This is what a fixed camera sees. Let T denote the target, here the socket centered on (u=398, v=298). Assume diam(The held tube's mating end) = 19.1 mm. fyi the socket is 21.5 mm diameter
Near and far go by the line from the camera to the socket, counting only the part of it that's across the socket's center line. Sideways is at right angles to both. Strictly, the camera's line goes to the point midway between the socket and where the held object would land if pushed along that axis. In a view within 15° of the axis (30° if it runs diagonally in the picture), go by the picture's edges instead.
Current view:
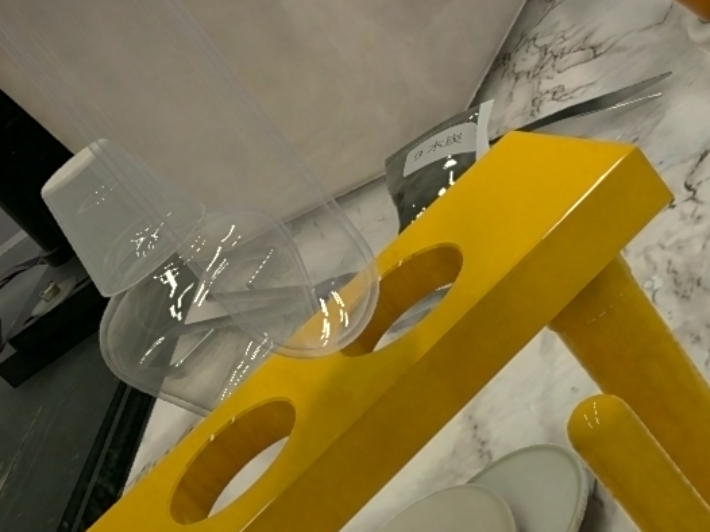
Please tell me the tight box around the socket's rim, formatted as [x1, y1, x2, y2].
[337, 245, 462, 354]

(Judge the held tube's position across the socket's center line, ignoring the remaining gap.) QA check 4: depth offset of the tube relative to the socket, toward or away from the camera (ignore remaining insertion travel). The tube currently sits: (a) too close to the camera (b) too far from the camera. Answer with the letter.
a

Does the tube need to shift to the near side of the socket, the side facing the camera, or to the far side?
far

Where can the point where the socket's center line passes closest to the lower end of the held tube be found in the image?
[380, 278]

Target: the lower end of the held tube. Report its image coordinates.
[349, 340]

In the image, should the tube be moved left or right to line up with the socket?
Right

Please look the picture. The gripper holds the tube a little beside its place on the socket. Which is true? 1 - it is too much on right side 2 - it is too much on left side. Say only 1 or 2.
2

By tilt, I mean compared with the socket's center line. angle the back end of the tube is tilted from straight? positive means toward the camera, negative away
-8°

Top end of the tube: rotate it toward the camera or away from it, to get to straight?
Toward

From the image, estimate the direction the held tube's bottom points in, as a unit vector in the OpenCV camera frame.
[0.57, 0.75, 0.33]

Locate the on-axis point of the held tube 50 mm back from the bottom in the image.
[88, 18]

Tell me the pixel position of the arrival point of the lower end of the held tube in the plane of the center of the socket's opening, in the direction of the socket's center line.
[368, 361]

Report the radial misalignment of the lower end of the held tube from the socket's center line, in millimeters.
13 mm
